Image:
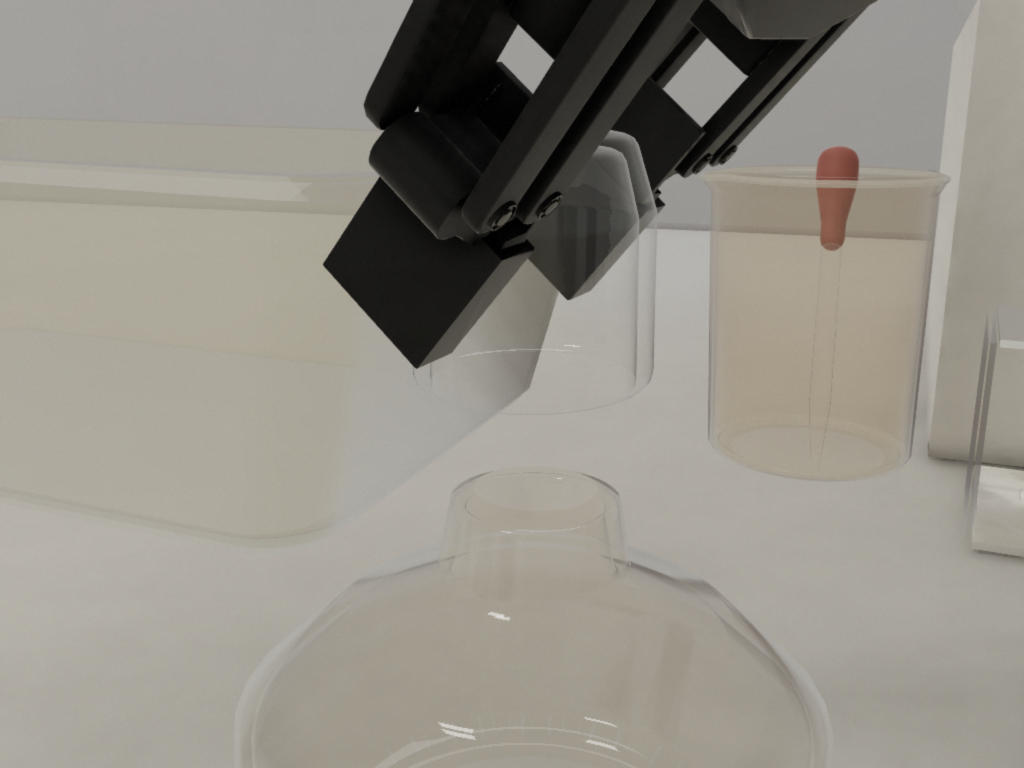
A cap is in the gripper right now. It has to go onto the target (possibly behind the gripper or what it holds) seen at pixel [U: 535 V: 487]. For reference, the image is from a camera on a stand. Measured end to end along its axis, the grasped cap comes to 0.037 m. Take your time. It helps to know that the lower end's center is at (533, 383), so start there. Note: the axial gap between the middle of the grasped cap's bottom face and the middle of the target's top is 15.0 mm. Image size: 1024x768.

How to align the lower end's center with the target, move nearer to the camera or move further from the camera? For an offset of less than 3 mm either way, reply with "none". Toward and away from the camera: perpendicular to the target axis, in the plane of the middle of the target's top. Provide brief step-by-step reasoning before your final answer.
Lower end at (533, 383), target at (535, 487)
Gap along the axis ≈ 15.0 mm
Pushed straight on, it lands at (532, 481)
Its miss has a component of 5.5 px further from the camera
Scale that way ≈ 2.44 px/mm
Offset = 5.5 / 2.44 = 2.3 mm
Answer: none
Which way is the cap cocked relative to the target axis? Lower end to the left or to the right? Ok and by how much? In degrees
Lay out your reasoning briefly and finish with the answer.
Lower end at (533, 383)
20 mm back along its center line: (531, 243)
If it were straight, that would be at (534, 243)
The difference has a component of 3.3 px to the left
At about 7.24 px/mm, that's 3.3 / 7.24 = 0.5 mm
Its rear end leans asin(0.5 / 20) = 1° that way, so its lower end points to the right
Answer: 1° right
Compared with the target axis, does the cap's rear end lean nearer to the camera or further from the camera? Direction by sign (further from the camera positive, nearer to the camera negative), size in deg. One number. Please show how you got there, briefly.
Lower end at (533, 383)
20 mm back along its center line: (531, 243)
If it were straight, that would be at (534, 243)
The difference has a component of 0.2 px nearer to the camera
At about 0.95 px/mm, that's 0.2 / 0.95 = 0.2 mm
Its rear end leans asin(0.2 / 20) = 1° that way, so its lower end points further from the camera
Answer: -1
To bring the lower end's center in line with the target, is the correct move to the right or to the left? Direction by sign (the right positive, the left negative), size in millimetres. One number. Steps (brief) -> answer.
Lower end at (533, 383), target at (535, 487)
Gap along the axis ≈ 15.0 mm
Pushed straight on, it lands at (532, 481)
Its miss has a component of 2.7 px to the left
Scale that way ≈ 6.84 px/mm
Offset = 2.7 / 6.84 = 0.4 mm
Answer: 0.4
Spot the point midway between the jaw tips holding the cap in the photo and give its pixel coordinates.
(478, 273)
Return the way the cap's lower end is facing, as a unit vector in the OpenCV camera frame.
[0.02, 0.96, 0.27]
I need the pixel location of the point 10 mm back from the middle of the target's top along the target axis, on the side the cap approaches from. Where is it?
(535, 421)
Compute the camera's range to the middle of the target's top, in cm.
15.0 cm
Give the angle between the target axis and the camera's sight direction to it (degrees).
69
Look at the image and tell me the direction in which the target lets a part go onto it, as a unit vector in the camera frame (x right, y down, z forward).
[0.00, 0.96, 0.26]
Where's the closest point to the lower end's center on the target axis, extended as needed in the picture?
(536, 387)
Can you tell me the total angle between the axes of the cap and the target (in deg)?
1
